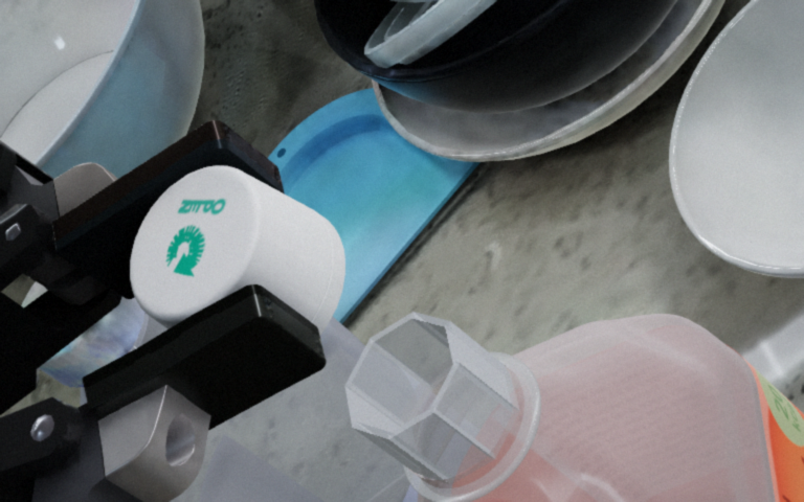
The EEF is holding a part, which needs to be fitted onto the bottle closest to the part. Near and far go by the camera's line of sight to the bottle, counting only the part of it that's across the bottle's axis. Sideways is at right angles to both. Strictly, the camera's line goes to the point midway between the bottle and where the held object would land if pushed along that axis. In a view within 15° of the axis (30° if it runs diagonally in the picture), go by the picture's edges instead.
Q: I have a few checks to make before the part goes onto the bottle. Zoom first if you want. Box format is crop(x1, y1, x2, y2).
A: crop(130, 102, 530, 502)
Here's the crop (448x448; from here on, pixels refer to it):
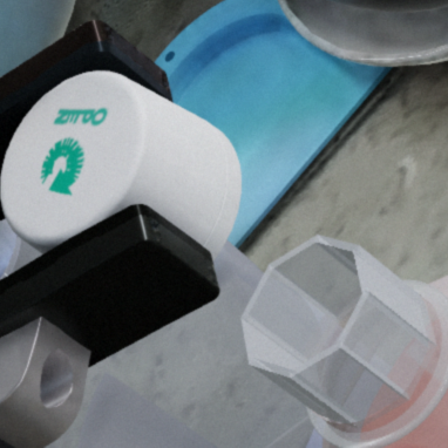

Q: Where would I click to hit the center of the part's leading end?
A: (162, 213)

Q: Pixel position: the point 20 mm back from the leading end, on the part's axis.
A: (81, 163)

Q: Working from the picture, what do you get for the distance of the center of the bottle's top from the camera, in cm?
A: 41.8 cm

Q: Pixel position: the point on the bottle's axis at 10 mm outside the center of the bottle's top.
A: (267, 277)

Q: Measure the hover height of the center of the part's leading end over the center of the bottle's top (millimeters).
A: 32.3 mm

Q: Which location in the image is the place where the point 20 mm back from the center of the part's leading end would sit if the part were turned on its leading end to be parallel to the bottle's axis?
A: (81, 151)

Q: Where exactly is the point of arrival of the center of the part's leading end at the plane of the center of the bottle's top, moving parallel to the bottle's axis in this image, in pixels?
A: (282, 304)

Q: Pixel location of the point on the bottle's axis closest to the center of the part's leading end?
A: (183, 213)

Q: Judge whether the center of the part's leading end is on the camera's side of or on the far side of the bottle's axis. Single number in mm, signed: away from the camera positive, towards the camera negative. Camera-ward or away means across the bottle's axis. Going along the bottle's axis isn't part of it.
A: 4.5

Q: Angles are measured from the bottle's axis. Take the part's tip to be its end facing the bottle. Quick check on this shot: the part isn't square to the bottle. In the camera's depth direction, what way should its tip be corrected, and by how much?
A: Toward the camera, 5°

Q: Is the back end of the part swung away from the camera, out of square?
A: No

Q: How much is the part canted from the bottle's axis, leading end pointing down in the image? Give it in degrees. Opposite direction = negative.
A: -4

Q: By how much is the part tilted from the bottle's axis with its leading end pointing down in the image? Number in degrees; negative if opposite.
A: -4

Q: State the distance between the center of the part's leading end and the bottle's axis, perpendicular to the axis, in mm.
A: 5.0 mm
